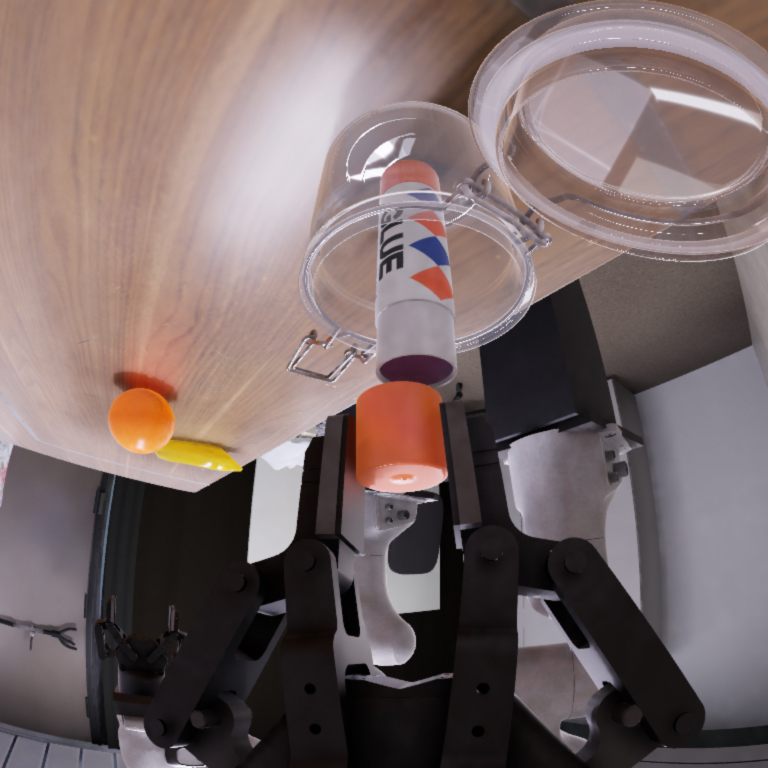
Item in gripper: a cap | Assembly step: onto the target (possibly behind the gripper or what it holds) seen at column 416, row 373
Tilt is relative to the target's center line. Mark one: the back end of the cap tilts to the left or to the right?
right
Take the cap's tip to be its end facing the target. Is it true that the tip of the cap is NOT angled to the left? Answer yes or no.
no
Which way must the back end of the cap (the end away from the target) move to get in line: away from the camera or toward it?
Away from the camera
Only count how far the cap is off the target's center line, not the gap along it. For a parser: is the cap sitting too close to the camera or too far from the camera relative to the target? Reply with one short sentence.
It is too far from the camera.
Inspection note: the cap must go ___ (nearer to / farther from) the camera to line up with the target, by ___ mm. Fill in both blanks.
Nearer to, 8 mm
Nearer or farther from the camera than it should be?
farther
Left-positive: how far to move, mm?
-5 mm
